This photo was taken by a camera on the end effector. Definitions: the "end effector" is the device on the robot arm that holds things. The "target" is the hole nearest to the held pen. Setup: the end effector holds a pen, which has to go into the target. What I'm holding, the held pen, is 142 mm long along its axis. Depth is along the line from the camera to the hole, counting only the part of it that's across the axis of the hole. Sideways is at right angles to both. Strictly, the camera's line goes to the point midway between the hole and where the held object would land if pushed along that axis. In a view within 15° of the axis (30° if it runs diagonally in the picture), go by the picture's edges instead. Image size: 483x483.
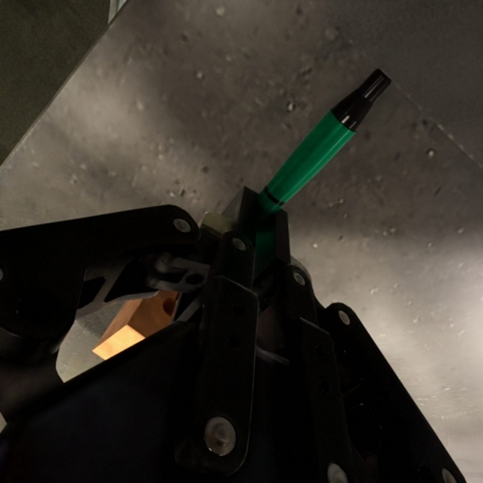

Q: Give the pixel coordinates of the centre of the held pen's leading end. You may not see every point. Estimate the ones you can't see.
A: (176, 302)
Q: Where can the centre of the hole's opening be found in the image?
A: (171, 307)
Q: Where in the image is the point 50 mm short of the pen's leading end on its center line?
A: (225, 249)
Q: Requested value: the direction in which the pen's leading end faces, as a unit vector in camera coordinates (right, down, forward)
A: [-0.55, 0.59, 0.59]
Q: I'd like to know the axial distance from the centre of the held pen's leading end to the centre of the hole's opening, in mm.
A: 2.5 mm
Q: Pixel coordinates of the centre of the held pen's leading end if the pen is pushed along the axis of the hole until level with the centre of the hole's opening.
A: (174, 304)
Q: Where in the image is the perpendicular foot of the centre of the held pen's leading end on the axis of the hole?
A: (173, 305)
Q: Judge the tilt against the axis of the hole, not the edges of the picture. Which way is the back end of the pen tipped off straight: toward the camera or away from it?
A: The back end is tipped toward the camera.
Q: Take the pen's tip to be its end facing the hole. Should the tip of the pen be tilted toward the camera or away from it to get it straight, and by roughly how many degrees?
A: Toward the camera, 2°
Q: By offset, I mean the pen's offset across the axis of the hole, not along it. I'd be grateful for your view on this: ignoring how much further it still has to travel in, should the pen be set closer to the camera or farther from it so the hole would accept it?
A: closer
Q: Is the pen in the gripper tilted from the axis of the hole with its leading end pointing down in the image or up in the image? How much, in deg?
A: down, 8°
